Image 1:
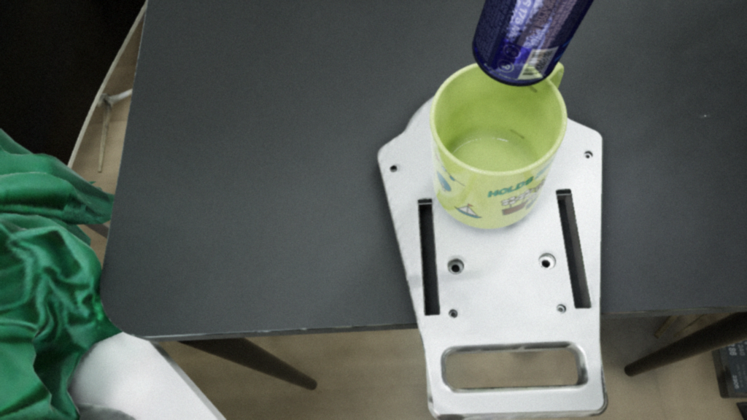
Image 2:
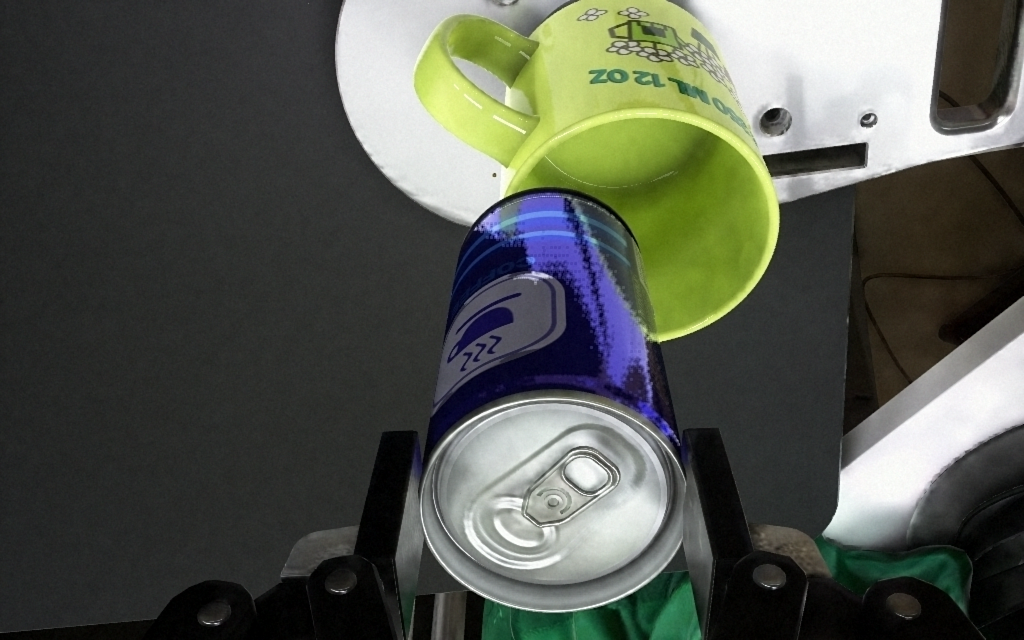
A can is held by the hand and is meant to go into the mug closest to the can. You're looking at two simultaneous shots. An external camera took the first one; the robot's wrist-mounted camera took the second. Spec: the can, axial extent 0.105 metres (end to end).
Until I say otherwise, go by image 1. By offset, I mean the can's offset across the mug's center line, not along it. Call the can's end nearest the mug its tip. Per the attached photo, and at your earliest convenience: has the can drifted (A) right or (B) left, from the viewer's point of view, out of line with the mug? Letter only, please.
A

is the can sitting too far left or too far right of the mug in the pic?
too far right

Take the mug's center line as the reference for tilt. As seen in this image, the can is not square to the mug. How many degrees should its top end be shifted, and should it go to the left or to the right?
9.6 degrees, to the left

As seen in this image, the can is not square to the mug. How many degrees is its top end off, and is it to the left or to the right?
9.6 degrees, to the right

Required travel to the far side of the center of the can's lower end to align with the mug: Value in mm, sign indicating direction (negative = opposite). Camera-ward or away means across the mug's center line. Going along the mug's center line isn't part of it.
-28

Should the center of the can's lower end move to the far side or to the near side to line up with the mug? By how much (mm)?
near side, 28 mm
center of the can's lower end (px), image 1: (514, 50)
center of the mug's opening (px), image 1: (497, 114)
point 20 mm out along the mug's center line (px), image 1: (500, 96)
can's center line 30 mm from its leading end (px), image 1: (529, 16)
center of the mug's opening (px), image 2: (637, 237)
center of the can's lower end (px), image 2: (549, 273)
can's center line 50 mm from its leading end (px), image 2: (551, 364)
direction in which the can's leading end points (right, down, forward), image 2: [0.03, -0.47, 0.88]
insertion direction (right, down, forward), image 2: [0.01, -0.62, 0.79]
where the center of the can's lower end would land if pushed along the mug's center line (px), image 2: (548, 219)
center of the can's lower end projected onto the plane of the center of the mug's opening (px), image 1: (509, 79)

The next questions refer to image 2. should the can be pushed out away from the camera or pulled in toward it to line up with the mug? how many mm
pushed out away from the camera, 10 mm

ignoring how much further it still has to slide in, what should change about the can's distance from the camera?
make it farther
